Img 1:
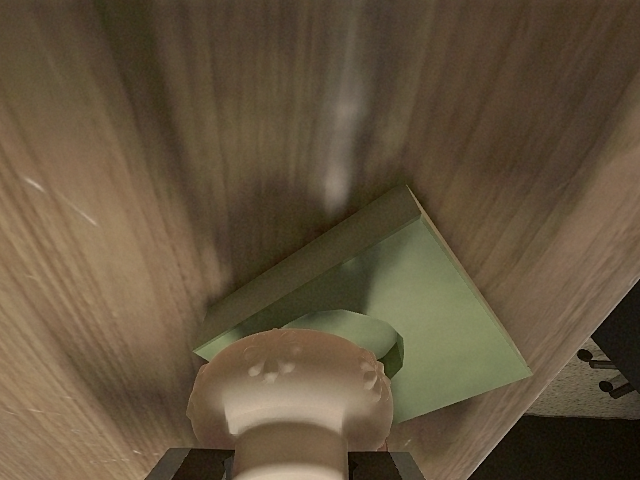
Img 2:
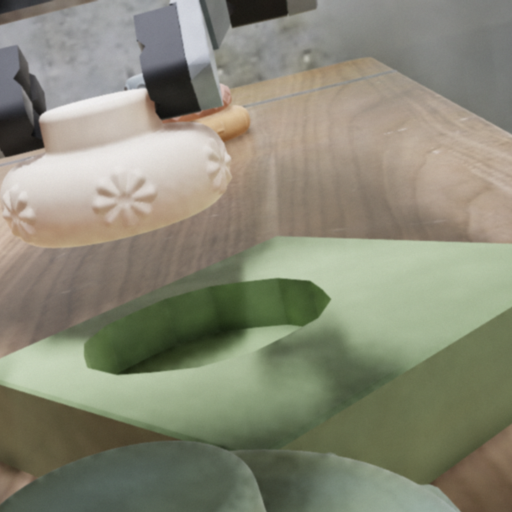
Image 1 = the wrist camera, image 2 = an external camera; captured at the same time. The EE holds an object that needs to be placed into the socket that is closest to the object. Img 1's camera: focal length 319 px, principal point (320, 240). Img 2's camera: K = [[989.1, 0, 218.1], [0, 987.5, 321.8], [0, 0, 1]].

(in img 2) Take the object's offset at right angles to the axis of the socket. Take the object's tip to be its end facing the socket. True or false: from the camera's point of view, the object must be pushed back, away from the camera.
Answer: False
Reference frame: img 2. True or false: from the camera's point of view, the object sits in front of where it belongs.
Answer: False
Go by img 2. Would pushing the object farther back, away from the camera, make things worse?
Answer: Yes
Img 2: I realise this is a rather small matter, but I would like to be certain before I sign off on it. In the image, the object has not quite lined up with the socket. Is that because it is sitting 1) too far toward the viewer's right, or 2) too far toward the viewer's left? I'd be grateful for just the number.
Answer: 2
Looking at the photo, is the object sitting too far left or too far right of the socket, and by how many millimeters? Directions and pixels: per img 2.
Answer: Too far left, 11.0 mm
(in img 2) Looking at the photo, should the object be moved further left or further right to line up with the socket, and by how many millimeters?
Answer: Further right, 11.0 mm
